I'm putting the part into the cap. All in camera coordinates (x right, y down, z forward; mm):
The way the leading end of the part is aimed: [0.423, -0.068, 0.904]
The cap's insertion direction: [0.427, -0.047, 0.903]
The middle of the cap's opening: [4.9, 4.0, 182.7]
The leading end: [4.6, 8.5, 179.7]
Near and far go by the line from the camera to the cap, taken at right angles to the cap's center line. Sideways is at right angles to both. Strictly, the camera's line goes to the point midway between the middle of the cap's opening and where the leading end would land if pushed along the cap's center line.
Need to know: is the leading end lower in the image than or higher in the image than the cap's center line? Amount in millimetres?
Lower, 4.5 mm
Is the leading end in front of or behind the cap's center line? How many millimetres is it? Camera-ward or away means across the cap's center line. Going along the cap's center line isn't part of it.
In front, 0.2 mm
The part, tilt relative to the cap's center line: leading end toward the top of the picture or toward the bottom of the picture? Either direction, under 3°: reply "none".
none
